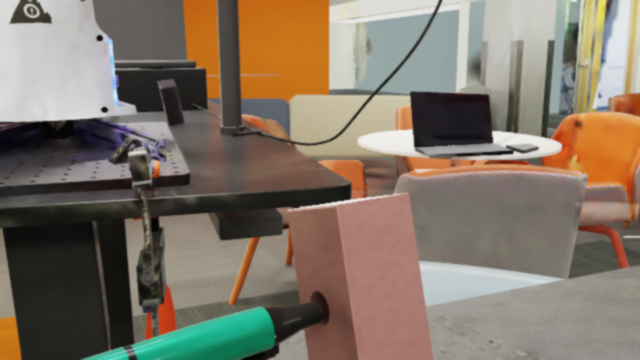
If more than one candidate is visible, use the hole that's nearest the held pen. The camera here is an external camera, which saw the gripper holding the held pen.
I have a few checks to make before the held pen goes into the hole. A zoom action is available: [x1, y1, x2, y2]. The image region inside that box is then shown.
[140, 120, 380, 360]
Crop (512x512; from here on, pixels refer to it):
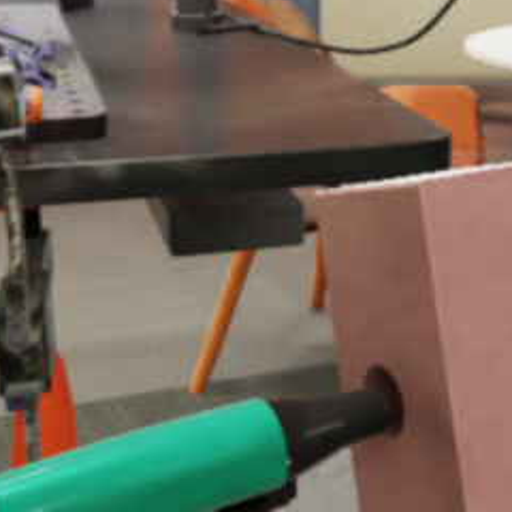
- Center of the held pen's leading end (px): (380, 408)
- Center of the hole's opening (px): (383, 402)
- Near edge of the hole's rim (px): (401, 397)
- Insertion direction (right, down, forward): [0.84, -0.11, 0.53]
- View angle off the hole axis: 60 degrees
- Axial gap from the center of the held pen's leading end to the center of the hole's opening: 5.4 mm
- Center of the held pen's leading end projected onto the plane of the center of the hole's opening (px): (413, 399)
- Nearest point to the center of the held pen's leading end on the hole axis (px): (351, 410)
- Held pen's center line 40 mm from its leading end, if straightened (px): (96, 486)
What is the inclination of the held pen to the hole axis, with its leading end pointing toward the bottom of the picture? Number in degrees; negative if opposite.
-1
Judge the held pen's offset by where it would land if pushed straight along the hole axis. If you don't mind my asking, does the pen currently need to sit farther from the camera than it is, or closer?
farther
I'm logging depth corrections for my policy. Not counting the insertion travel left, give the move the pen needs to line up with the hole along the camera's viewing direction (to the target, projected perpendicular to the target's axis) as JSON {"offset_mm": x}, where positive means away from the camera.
{"offset_mm": 8.2}
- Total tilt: 1 degree
